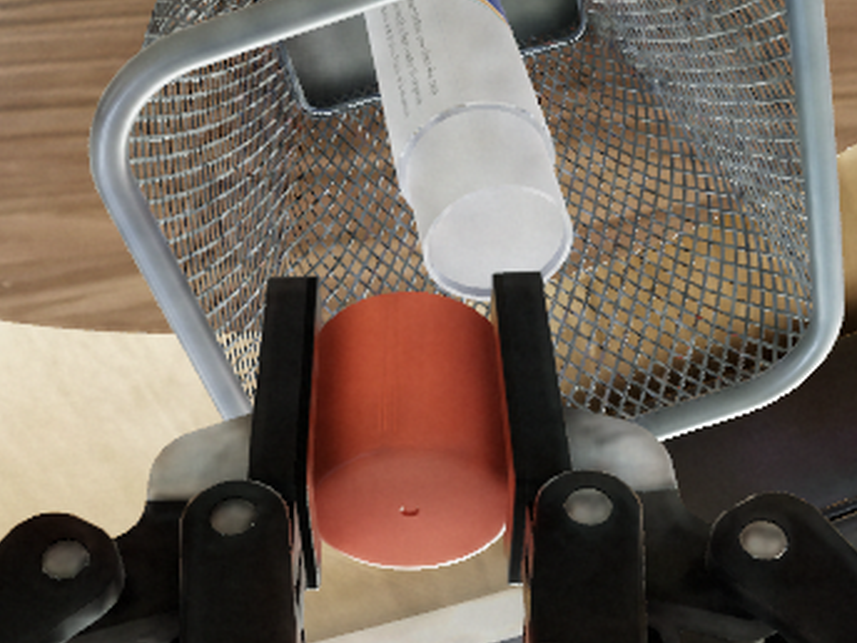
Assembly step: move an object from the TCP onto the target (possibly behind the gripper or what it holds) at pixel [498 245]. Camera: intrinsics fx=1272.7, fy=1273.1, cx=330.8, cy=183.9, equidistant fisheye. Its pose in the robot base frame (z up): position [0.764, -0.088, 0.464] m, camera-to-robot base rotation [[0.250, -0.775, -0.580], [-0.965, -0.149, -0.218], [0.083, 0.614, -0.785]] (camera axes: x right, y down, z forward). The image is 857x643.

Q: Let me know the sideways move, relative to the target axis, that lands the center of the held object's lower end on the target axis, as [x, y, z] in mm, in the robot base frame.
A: [5.2, -15.7, 0.0]
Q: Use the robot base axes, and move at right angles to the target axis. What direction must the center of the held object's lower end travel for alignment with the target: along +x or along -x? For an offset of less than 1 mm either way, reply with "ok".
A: +x
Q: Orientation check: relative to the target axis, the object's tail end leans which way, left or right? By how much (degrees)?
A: 6° left
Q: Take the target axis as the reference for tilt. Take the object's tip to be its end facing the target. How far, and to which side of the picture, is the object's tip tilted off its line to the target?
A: 6° to the right
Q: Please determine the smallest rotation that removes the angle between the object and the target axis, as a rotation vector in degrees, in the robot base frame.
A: [6, 2, 0]
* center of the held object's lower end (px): (408, 361)
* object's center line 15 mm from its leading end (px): (409, 444)
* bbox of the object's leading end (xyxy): [311, 290, 505, 424]
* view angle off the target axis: 42°
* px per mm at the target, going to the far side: 4.9
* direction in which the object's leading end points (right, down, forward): [0.03, -0.62, 0.79]
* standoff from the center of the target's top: 21.7 mm
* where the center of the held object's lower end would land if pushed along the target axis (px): (389, 257)
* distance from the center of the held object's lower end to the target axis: 16.6 mm
